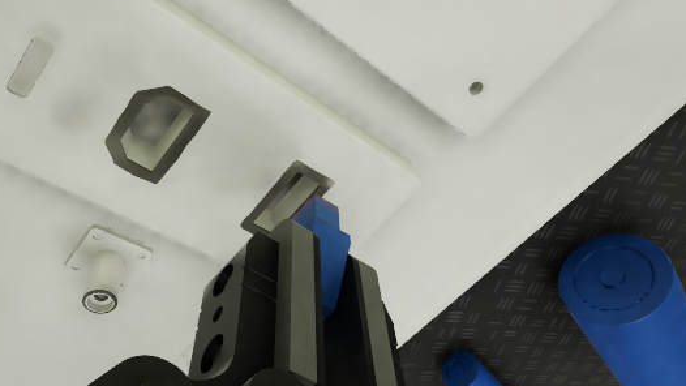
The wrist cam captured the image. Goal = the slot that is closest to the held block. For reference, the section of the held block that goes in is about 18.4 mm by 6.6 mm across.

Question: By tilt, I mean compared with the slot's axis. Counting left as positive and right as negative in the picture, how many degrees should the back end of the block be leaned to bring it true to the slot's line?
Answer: -8°
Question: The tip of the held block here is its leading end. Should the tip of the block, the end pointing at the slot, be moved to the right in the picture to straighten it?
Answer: No
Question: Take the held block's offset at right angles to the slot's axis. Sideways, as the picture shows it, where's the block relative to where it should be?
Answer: Too far right
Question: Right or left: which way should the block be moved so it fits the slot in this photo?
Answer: left
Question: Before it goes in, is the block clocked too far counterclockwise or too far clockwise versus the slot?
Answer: counterclockwise
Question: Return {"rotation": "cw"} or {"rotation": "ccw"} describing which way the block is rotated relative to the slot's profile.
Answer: {"rotation": "ccw"}
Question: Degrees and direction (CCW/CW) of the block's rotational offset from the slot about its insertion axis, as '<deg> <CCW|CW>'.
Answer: 2 CCW
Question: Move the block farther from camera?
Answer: Yes
